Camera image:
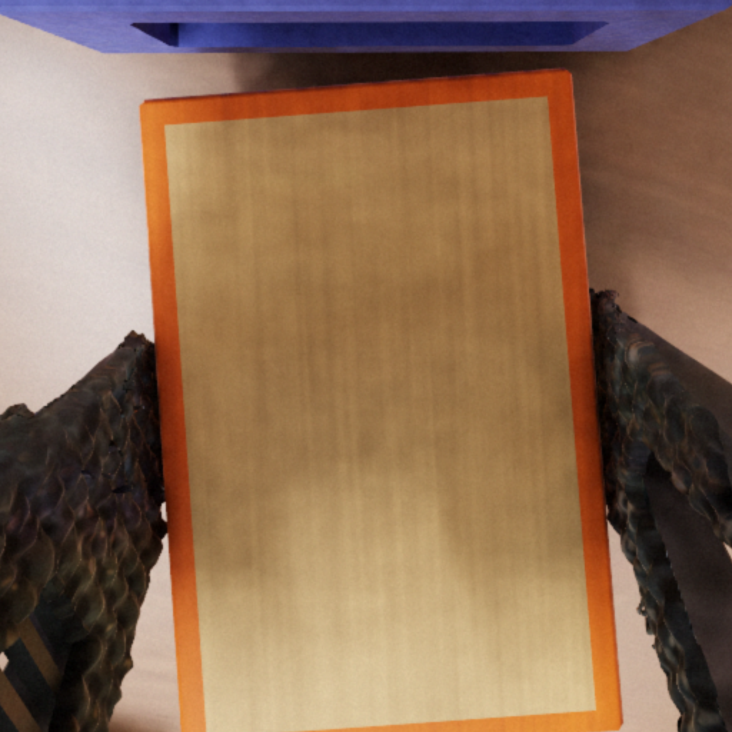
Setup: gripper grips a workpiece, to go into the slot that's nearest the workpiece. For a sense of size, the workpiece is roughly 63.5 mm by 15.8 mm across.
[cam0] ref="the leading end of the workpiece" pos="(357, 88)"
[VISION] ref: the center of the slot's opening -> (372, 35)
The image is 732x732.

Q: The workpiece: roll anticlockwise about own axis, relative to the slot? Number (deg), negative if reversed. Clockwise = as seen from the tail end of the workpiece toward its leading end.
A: 2
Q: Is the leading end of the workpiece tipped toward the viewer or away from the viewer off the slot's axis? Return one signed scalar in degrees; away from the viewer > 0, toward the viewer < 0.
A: 0
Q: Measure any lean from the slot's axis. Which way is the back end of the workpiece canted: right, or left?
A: It's canted right.
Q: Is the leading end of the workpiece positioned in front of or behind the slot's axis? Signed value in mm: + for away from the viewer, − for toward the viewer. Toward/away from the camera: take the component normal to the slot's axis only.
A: 5.9
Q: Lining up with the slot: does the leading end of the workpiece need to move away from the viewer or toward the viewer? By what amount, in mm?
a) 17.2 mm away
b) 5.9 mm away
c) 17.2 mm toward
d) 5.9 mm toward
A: d
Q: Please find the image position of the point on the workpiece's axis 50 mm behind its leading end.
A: (381, 406)
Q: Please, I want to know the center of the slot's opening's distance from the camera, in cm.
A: 8.8 cm
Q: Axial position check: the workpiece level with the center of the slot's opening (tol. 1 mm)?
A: No
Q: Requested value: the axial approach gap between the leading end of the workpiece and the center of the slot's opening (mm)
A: 7.2 mm
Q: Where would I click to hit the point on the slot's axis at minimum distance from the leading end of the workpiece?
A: (373, 83)
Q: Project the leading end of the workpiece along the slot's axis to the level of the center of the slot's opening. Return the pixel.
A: (357, 43)
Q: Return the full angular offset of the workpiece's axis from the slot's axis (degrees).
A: 4°
